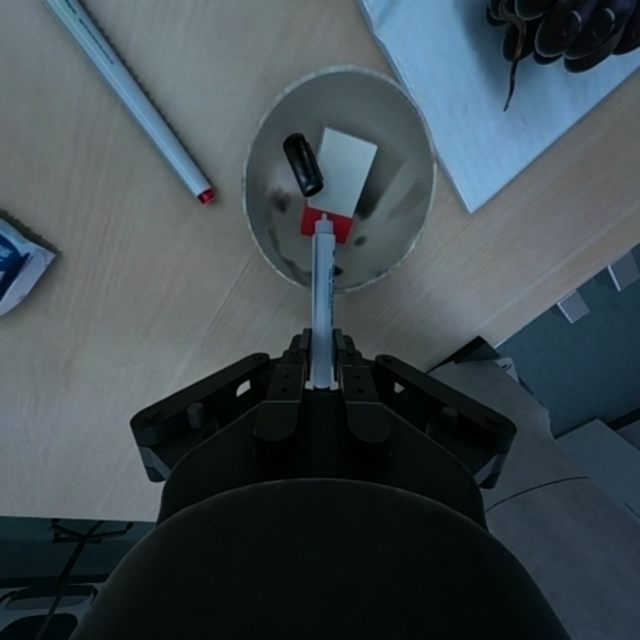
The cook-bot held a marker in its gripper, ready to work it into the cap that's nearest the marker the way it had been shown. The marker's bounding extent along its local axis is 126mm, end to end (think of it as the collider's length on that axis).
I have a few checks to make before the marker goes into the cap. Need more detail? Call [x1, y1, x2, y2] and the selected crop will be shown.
[260, 170, 400, 310]
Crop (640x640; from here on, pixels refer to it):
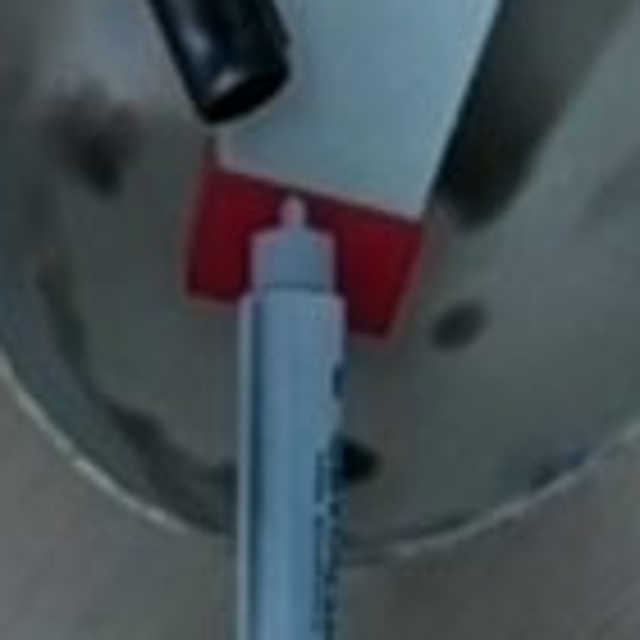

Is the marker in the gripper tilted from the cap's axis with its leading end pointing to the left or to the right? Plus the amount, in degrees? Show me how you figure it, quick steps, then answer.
Leading end at (293, 198)
50 mm back along its center line: (288, 555)
If it were straight, that would be at (430, 525)
The difference has a component of 140.9 px to the left
At about 6.65 px/mm, that's 140.9 / 6.65 = 21.2 mm
Its rear end leans asin(21.2 / 50) = 25° that way, so its leading end points to the right
So: right, 25°

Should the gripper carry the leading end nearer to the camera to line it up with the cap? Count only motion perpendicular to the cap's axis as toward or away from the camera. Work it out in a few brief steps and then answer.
Leading end at (293, 198), cap at (246, 98)
Gap along the axis ≈ 15.9 mm
Pushed straight in, it lands at (246, 84)
Its miss has a component of 12.1 px nearer to the camera
Scale that way ≈ 2.44 px/mm
Offset = 12.1 / 2.44 = 5.0 mm
So: no

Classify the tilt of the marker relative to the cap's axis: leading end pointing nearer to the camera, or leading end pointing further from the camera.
further

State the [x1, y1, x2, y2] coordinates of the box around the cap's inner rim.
[206, 71, 287, 123]

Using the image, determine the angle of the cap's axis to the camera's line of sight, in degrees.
73°

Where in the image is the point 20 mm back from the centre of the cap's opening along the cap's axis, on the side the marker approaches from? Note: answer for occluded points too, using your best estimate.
(304, 235)

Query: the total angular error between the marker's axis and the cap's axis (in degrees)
25°
